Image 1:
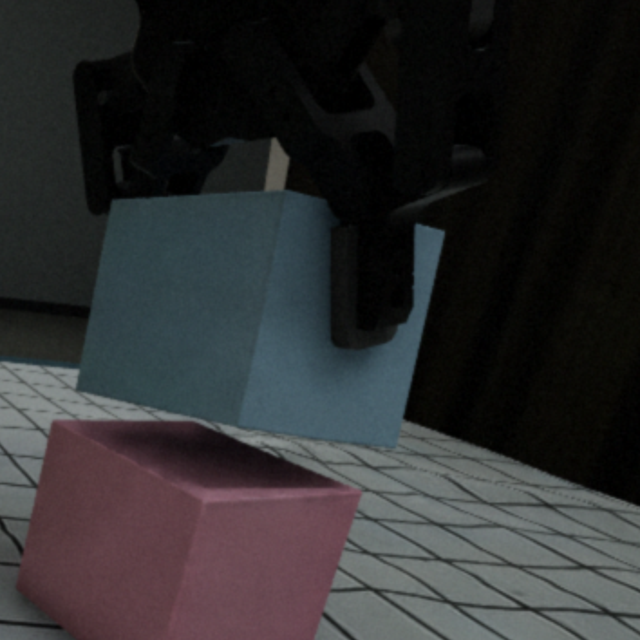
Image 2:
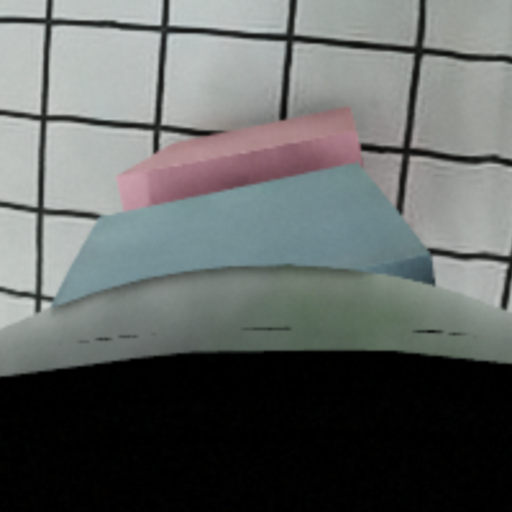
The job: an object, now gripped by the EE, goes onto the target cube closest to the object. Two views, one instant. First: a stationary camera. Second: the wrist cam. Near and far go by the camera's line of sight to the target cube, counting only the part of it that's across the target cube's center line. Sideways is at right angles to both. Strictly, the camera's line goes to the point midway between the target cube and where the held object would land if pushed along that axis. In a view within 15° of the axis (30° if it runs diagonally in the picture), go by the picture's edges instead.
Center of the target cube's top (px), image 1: [197, 453]
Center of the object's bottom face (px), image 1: [225, 419]
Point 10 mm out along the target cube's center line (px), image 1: [205, 426]
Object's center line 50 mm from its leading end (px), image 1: [255, 276]
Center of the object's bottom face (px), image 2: [253, 310]
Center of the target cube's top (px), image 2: [257, 270]
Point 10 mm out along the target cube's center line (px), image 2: [253, 281]
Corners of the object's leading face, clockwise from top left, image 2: [97, 214], [357, 160], [393, 389], [161, 435]
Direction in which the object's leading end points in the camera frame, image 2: [-0.01, -0.18, 0.98]
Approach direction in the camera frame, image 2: [0.15, -0.12, 0.98]
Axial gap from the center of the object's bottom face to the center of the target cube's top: 12.8 mm
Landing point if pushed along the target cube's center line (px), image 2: [258, 294]
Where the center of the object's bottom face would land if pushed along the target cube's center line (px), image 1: [216, 454]
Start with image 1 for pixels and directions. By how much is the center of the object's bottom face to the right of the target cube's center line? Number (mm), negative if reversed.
5.5
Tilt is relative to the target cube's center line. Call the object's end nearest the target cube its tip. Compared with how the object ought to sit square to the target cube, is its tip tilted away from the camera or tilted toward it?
Toward it
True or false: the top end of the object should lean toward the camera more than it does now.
True
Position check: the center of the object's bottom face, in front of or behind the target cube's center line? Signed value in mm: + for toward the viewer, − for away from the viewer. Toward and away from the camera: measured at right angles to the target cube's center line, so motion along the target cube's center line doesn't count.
-4.8
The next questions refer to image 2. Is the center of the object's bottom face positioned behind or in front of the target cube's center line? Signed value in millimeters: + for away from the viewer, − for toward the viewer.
6.9
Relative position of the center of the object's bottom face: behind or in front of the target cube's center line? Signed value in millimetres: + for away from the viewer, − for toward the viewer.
6.9
